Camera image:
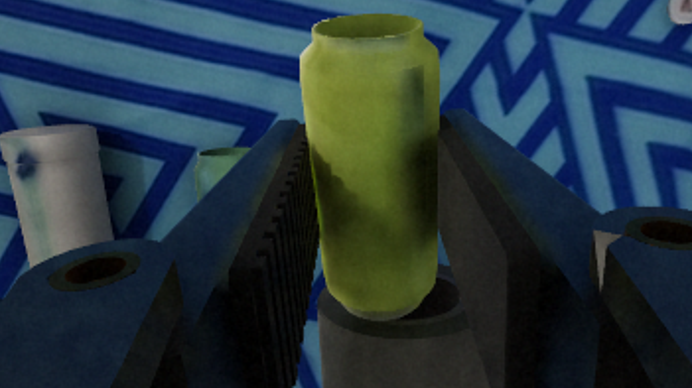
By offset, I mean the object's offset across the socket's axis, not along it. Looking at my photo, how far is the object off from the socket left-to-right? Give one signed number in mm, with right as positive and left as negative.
-5.6 mm
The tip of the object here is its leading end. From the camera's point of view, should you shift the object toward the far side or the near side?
The far side
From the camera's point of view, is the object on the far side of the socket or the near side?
The near side
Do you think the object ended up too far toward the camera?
Yes
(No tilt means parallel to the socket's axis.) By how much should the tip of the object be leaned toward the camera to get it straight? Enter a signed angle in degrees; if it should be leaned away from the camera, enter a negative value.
15°
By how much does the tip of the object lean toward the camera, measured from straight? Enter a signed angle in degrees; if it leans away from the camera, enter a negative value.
-15°
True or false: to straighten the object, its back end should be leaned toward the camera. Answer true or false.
false
